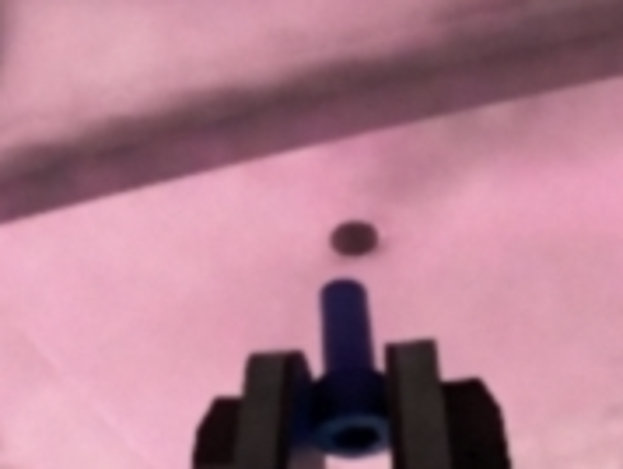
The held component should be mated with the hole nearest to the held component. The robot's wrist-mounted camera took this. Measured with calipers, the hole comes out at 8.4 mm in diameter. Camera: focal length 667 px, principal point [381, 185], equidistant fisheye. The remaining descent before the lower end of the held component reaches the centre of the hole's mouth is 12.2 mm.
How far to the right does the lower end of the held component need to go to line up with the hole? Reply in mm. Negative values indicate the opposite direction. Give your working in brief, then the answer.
Leading end at [343, 293], hole at [354, 239]
Gap along the axis ≈ 12.2 mm
Pushed straight in, it lands at [339, 240]
Its miss has a component of 15.7 px to the left
Scale that way ≈ 5.78 px/mm
Offset = 15.7 / 5.78 = 2.7 mm
Answer: 2.7
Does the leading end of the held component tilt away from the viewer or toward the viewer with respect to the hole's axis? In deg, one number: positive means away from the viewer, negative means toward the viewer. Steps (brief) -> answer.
If it were straight, the held component would be seen about 49° from end-on
It's seen about 48° from end-on
Its tail end leans 49 - 48 = 1° toward the viewer, so its leading end points away from the viewer
Answer: 1
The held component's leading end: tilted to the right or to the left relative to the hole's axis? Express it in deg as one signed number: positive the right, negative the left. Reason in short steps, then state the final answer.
Leading end at [343, 293]
20 mm back along its center line: [352, 397]
If it were straight, that would be at [351, 399]
The difference has a component of 0.7 px to the right
At about 7.14 px/mm, that's 0.7 / 7.14 = 0.1 mm
Its tail end leans asin(0.1 / 20) = 0° that way
Answer: 0
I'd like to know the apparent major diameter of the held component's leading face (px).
49
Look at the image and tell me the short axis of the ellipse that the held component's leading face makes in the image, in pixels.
33
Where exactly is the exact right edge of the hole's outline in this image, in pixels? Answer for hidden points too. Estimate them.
[379, 237]
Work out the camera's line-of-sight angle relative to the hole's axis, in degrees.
45
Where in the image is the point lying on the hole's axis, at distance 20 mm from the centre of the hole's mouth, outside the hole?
[364, 331]
